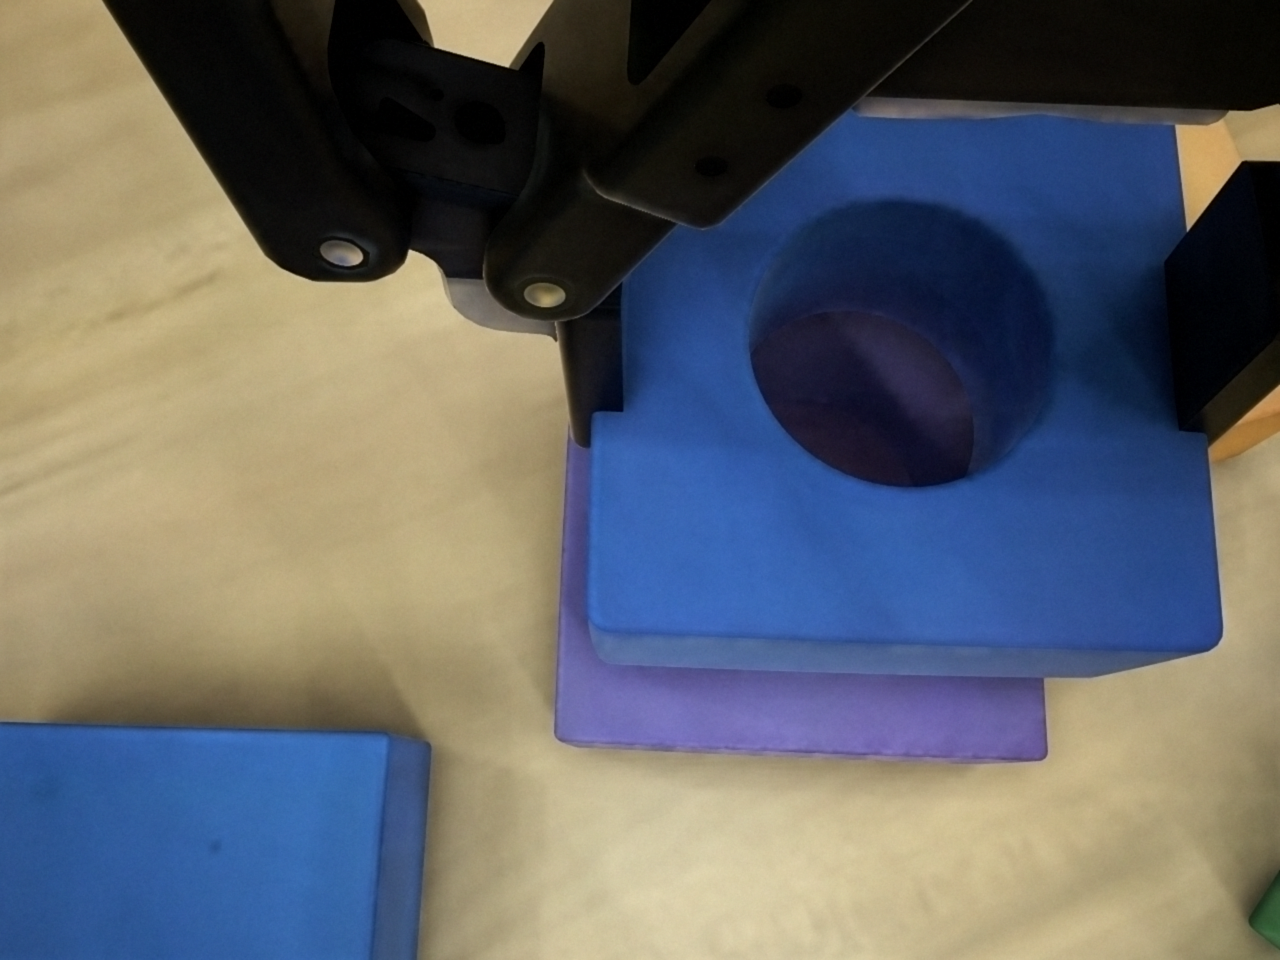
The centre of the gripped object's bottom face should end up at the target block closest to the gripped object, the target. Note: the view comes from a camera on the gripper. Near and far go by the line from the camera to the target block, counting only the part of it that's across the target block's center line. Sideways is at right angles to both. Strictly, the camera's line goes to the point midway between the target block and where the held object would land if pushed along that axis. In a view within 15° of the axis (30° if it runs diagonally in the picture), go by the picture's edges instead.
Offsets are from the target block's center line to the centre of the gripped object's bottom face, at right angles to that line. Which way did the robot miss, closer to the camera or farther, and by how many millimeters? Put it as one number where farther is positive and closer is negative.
+13 mm
